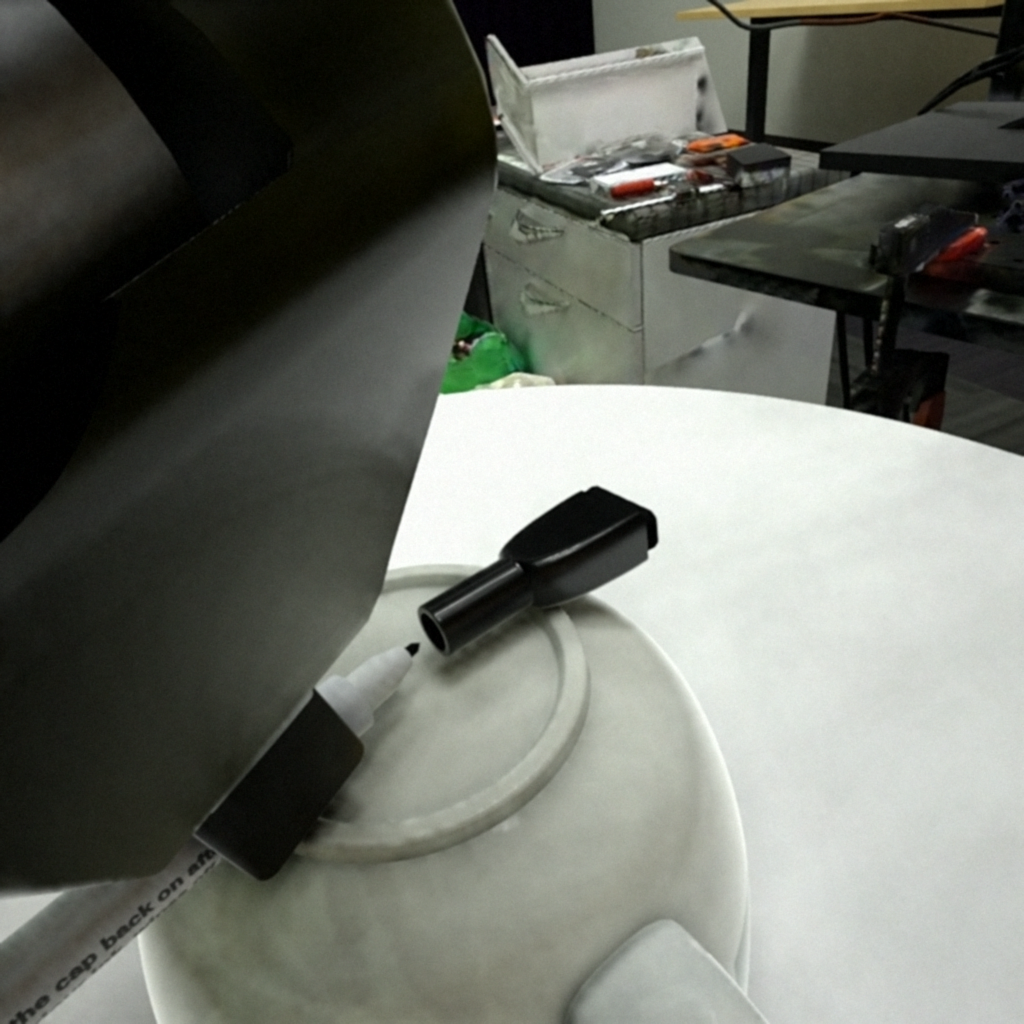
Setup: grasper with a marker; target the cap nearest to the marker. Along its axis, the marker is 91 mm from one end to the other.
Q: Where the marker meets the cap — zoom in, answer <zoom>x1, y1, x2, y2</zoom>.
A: <zoom>320, 550, 490, 720</zoom>
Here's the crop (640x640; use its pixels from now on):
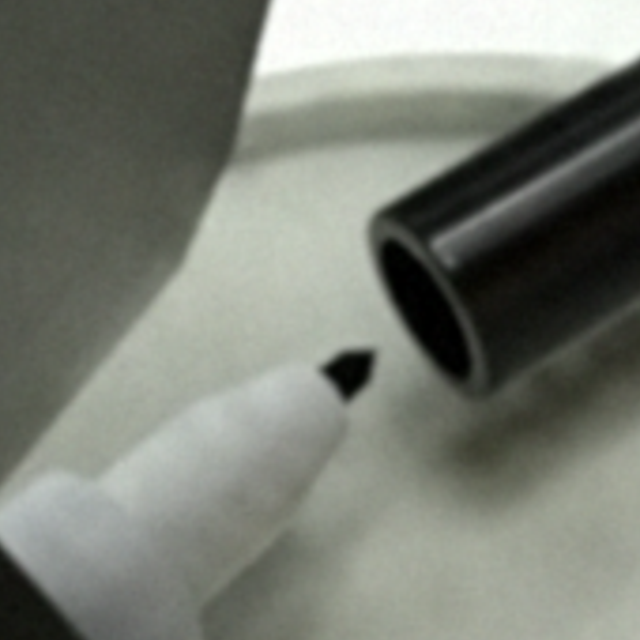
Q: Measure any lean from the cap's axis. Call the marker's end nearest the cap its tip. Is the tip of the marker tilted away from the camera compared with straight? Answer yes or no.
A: yes
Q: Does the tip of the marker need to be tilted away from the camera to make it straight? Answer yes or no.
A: no
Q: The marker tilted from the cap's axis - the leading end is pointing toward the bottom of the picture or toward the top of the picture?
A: up
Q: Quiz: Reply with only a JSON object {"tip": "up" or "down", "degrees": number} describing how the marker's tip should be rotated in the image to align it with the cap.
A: {"tip": "down", "degrees": 8}
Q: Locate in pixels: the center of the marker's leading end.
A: (378, 347)
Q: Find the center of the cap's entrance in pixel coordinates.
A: (426, 308)
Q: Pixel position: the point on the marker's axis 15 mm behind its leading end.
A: (133, 555)
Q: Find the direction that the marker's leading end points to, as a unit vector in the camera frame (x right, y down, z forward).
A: [0.61, -0.47, 0.64]
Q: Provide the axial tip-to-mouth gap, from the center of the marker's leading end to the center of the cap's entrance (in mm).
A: 2.8 mm
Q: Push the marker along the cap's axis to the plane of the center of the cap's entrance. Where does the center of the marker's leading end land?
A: (429, 316)
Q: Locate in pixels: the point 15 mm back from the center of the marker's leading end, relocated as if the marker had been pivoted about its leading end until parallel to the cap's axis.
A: (87, 525)
